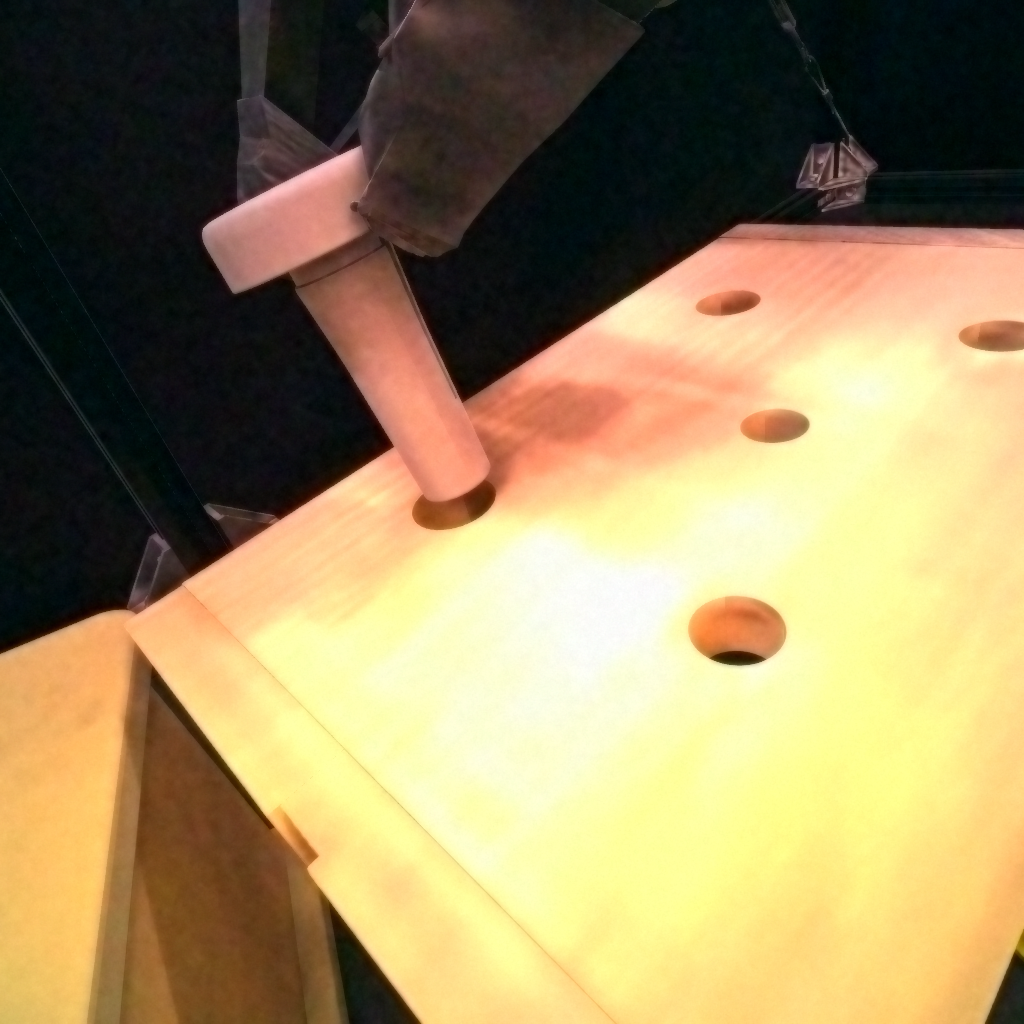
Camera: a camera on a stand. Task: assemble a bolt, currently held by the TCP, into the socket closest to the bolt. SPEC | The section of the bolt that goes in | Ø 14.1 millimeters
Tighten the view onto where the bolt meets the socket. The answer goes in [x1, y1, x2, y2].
[260, 110, 690, 540]
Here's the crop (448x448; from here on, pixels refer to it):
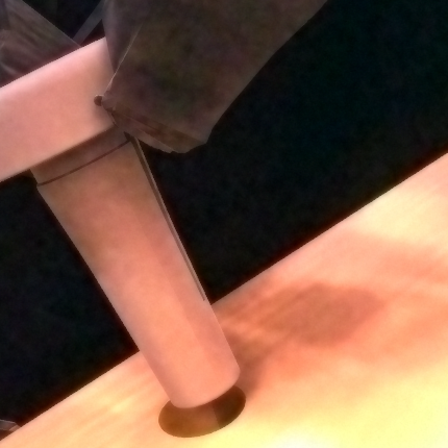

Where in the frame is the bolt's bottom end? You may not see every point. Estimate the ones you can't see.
(206, 386)

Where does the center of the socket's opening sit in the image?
(201, 408)

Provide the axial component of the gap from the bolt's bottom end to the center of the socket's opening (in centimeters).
0.33 cm

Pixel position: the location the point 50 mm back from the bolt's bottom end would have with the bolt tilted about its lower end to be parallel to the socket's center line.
(111, 98)

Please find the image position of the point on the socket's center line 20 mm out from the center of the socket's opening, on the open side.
(169, 313)

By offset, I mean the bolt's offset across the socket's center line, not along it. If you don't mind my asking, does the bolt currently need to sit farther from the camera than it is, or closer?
closer

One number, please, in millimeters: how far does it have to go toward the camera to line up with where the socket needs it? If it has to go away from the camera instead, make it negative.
+1.3 mm

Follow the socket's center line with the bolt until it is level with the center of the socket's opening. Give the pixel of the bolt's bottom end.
(211, 401)

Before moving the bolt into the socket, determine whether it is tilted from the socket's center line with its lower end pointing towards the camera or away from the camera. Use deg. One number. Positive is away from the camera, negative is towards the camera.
-8

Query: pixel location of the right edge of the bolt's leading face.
(240, 369)

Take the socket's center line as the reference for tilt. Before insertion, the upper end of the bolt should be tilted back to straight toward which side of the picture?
Right

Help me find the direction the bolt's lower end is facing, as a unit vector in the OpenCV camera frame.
[0.40, 0.79, 0.47]
